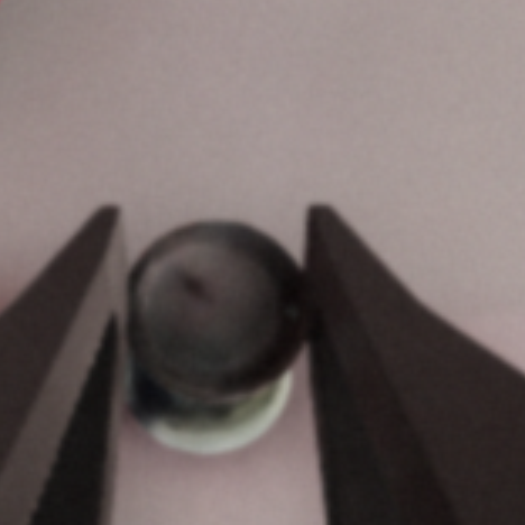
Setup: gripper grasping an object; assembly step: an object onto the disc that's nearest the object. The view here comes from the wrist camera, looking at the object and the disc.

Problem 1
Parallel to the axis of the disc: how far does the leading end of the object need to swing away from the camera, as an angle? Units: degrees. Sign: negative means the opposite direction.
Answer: -8
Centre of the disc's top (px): (205, 368)
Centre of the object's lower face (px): (216, 311)
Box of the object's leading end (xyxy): [123, 225, 309, 402]
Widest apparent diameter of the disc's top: 170 px
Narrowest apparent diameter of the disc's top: 156 px
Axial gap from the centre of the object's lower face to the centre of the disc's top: 28.8 mm
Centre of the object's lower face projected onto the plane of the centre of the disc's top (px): (206, 366)
